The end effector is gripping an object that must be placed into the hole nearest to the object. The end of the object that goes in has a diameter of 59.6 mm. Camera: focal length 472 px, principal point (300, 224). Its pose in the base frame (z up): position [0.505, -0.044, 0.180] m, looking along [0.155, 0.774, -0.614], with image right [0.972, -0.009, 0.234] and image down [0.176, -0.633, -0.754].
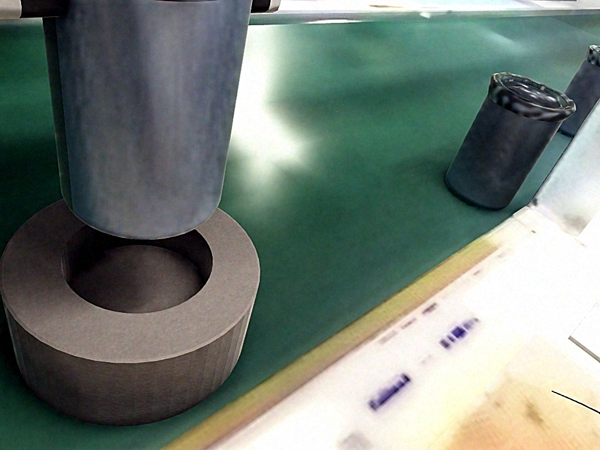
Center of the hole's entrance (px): (140, 256)
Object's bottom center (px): (145, 192)
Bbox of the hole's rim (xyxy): [60, 211, 212, 313]
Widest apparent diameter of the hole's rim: 152 px
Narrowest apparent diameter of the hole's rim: 102 px
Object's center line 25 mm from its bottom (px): (146, 138)
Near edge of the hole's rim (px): (138, 313)
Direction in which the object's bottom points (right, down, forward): [-0.23, 0.75, 0.62]
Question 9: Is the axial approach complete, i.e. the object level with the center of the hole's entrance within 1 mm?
No
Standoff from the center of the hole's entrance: 33.2 mm
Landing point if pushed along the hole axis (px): (142, 251)
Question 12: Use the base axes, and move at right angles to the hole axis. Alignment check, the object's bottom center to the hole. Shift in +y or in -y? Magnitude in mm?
3.2 mm -y
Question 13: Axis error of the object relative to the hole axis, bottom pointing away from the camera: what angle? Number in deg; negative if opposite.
0.7
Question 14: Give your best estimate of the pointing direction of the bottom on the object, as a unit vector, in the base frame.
[0.01, 0.01, -1.00]
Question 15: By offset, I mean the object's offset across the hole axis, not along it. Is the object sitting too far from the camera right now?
Yes
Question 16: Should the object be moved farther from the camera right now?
No
